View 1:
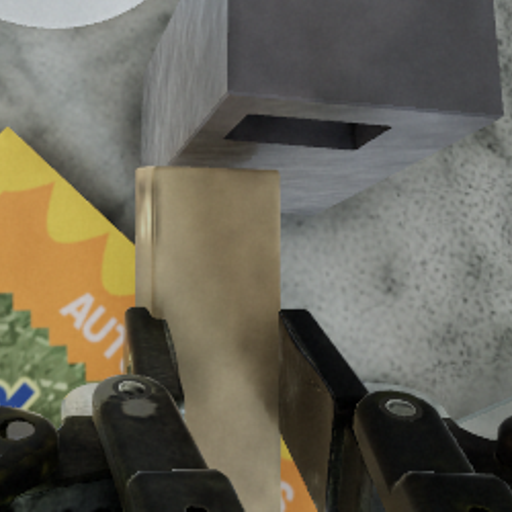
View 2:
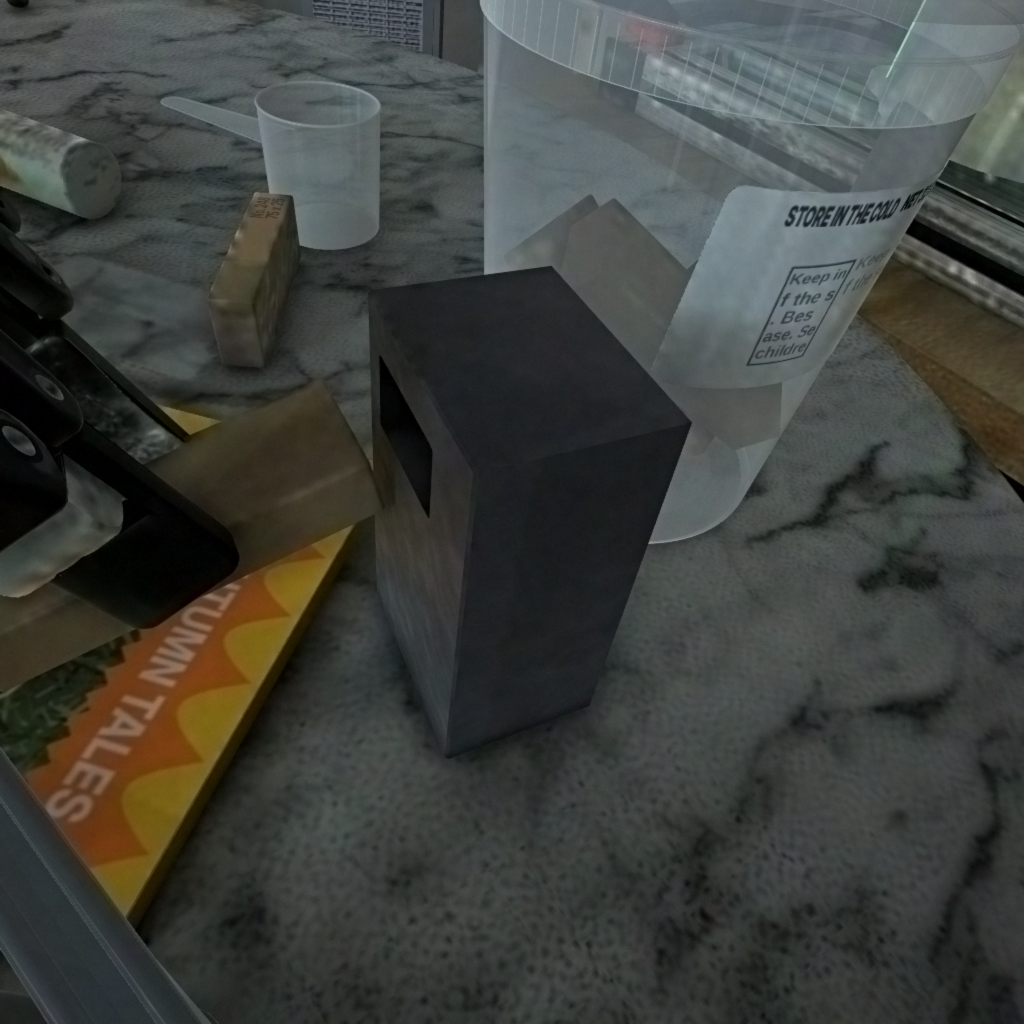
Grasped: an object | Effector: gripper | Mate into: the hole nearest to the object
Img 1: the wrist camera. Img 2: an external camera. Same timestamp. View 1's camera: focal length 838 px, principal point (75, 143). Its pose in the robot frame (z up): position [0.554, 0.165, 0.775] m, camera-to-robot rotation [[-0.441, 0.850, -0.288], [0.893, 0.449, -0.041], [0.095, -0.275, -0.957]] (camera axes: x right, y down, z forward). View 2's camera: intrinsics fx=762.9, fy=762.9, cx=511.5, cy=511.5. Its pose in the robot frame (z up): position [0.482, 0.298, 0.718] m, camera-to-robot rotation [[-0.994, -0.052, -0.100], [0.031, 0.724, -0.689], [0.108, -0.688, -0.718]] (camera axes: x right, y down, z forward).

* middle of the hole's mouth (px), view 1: (304, 133)
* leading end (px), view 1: (205, 168)
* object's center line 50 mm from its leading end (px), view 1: (201, 422)
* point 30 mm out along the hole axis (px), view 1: (307, 294)
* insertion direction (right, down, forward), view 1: [0.06, -0.96, 0.28]
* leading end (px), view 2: (354, 443)
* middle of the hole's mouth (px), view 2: (403, 435)
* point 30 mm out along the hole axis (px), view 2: (225, 472)
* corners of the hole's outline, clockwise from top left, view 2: (379, 352), (432, 449), (429, 521), (380, 424)
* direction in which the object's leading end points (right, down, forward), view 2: [0.88, -0.42, 0.22]
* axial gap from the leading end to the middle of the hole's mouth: 4.7 mm
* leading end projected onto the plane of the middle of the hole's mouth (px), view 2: (377, 438)
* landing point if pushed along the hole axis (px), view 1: (205, 146)

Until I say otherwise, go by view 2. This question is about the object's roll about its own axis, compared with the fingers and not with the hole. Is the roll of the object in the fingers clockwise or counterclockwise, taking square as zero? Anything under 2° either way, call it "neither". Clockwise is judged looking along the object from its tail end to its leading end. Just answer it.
clockwise

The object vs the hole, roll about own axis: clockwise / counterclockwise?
clockwise

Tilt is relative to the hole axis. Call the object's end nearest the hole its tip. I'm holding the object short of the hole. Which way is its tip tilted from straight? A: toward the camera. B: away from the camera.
A

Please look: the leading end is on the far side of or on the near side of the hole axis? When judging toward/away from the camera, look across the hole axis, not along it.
far side

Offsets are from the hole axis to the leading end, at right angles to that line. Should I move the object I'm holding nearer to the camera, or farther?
I should move it nearer.

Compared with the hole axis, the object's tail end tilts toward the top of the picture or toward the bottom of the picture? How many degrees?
down, 12°

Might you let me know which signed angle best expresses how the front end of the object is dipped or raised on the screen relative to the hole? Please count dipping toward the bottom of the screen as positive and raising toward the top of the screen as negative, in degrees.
-12°

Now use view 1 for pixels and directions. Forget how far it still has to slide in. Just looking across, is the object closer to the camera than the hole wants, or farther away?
farther away
